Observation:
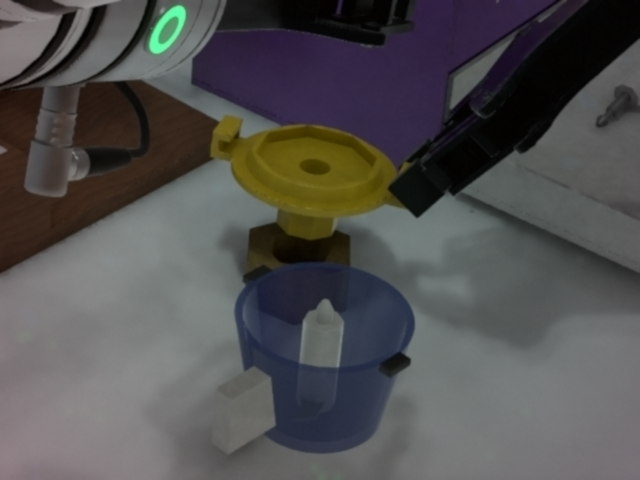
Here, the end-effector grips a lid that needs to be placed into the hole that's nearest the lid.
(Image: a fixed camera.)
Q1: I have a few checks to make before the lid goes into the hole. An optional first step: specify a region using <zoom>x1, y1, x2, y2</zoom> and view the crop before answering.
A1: <zoom>200, 100, 400, 300</zoom>
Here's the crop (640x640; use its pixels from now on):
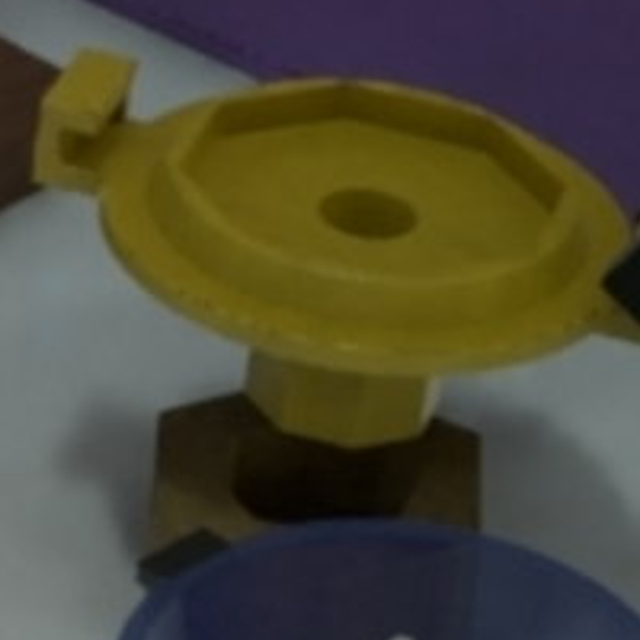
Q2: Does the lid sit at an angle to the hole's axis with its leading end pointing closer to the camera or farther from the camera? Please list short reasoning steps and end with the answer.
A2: If it were straight, the lid would be seen about 56° from end-on
It's seen about 59° from end-on
Its back end leans 59 - 56 = 3° farther from the camera, so its leading end points closer to the camera
So: Closer
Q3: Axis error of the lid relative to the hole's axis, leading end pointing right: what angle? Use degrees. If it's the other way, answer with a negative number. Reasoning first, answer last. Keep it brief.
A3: Leading end at (340, 397)
30 mm back along its center line: (370, 197)
If it were straight, that would be at (358, 204)
The difference has a component of 10.9 px right
At about 7.8 px/mm, that's 10.9 / 7.8 = 1.4 mm
Its back end leans asin(1.4 / 30) = 3° that way, so its leading end points left
So: -3
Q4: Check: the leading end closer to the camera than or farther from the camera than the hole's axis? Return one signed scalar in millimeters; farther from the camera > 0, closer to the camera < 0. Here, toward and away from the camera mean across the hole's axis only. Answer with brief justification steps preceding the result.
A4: Leading end at (340, 397), hole at (318, 474)
Gap along the axis ≈ 2.9 mm
Pushed straight in, it lands at (339, 415)
Its miss has a component of 60.5 px farther from the camera
Scale that way ≈ 4.39 px/mm
Offset = 60.5 / 4.39 = 13.8 mm
So: 13.8
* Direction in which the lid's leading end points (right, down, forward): [-0.13, 0.85, 0.51]
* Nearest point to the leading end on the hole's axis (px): (320, 455)
